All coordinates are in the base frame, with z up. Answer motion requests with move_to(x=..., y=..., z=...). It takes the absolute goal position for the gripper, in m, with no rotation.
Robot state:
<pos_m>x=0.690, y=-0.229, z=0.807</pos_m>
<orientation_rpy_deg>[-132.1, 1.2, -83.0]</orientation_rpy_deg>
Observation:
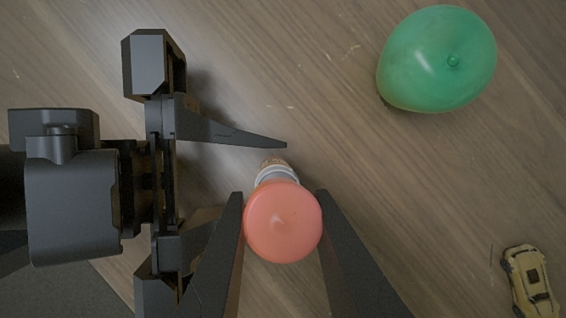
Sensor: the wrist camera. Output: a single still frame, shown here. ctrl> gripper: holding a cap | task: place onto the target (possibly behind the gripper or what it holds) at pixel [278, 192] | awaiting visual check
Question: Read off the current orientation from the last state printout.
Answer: [-132.1, 1.2, -83.0]
